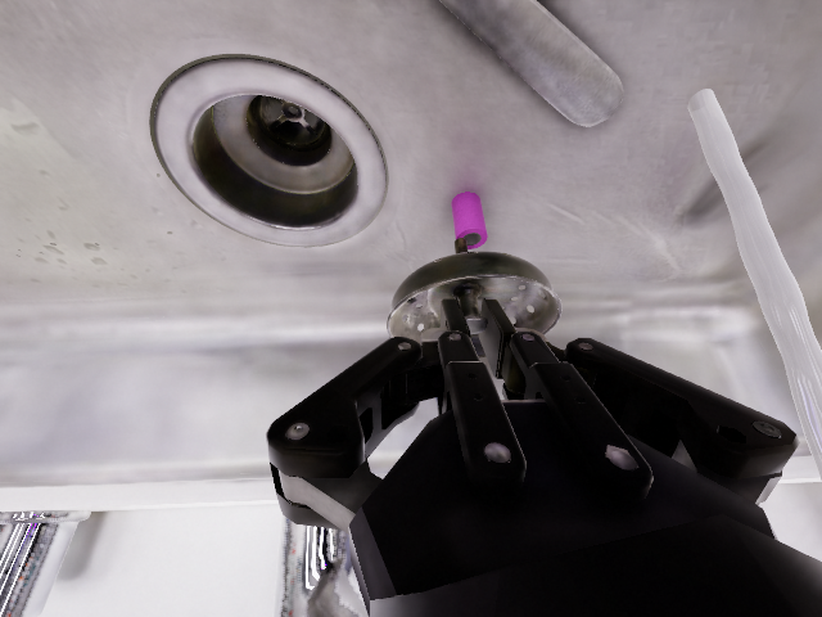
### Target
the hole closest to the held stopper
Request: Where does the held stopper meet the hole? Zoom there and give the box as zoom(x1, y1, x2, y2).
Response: zoom(390, 180, 520, 310)
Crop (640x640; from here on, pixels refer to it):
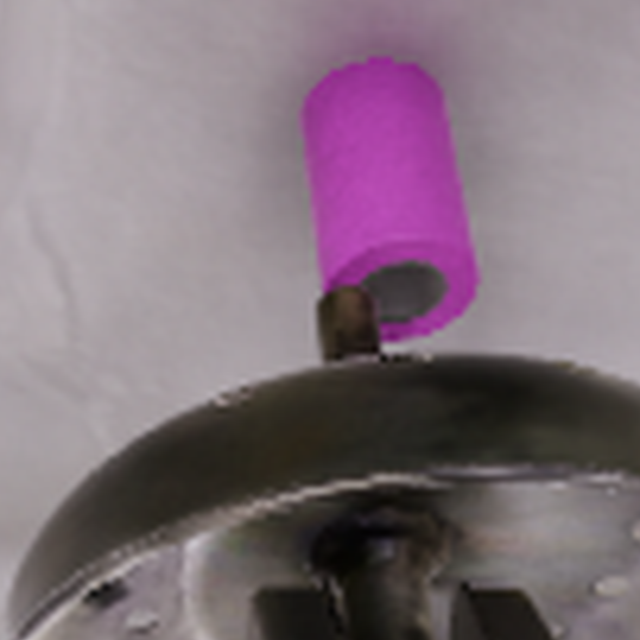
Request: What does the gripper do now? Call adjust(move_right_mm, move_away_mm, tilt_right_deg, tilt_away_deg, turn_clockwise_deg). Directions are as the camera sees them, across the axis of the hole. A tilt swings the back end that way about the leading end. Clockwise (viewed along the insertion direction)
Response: adjust(6.2, 1.7, 0, 1, 0)
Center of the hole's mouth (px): [401, 292]
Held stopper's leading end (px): [344, 300]
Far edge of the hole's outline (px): [404, 318]
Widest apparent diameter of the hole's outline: 83 px
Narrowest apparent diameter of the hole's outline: 53 px
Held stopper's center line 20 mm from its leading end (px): [364, 447]
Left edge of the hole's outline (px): [360, 299]
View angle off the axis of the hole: 50°
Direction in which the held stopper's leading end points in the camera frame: [-0.03, -0.86, 0.51]
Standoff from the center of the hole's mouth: 1 mm
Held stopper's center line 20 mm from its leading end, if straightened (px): [365, 449]
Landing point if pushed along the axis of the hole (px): [343, 292]
